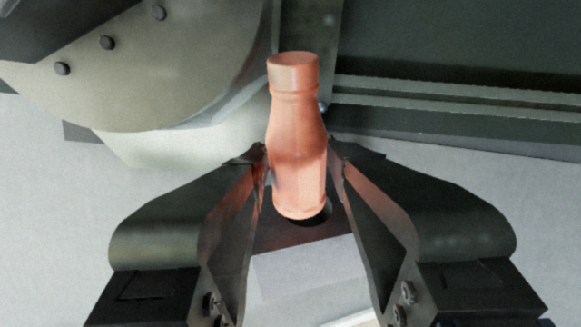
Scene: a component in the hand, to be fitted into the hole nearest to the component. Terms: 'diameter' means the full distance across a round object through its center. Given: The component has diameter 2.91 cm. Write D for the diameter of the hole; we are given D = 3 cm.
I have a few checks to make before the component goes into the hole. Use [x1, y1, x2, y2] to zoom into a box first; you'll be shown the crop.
[130, 17, 440, 327]
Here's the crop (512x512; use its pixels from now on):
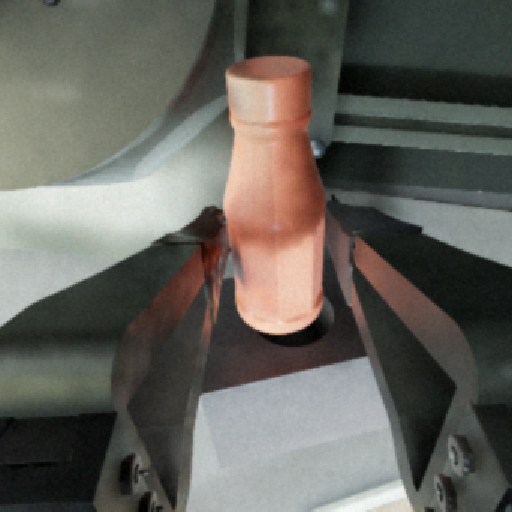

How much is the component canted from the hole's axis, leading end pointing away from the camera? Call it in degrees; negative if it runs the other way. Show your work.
If it were straight, the component would be seen about 44° from end-on
It's seen about 43° from end-on
Its rear end leans 44 - 43 = 1° toward the camera, so its leading end points away from the camera
Final answer: 1

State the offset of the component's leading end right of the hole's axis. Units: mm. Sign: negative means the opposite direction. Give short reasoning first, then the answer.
Leading end at x=279, y=302, hole at x=292, y=313
Gap along the axis ≈ 11.3 mm
Pushed straight in, it lands at x=280, y=324
Its miss has a component of 12.1 px left
Scale that way ≈ 2.79 px/mm
Offset = 12.1 / 2.79 = 4.3 mm
Final answer: -4.3

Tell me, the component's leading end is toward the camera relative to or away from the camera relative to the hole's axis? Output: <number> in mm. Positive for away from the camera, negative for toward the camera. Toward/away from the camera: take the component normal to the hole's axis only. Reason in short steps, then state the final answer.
Leading end at x=279, y=302, hole at x=292, y=313
Gap along the axis ≈ 11.3 mm
Pushed straight in, it lands at x=280, y=324
Its miss has a component of 10.9 px toward the camera
Scale that way ≈ 2.14 px/mm
Offset = 10.9 / 2.14 = 5.1 mm
Final answer: -5.1

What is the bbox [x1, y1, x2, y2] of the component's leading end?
[236, 272, 322, 336]

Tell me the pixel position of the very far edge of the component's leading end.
x=278, y=272

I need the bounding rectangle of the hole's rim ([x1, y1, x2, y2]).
[251, 284, 333, 347]

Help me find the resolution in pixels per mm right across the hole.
2.8

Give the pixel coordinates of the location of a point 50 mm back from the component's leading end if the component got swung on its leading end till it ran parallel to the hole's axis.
x=272, y=169
